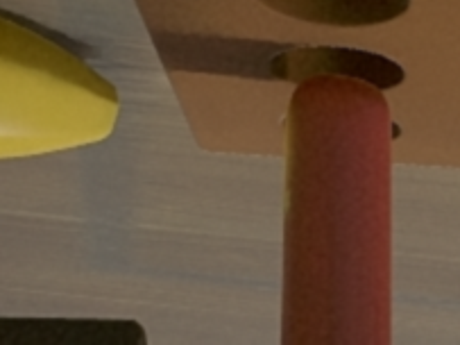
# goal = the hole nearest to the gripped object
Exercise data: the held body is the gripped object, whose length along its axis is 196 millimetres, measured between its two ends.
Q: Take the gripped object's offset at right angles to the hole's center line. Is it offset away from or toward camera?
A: Toward
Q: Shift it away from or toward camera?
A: Away
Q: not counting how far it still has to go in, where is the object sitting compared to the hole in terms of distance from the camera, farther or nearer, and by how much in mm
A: nearer, 2 mm
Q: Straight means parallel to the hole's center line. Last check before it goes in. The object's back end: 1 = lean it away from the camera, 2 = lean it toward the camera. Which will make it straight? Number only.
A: 1
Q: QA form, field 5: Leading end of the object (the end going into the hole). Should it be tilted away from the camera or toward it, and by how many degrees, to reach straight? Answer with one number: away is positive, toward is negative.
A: -3°
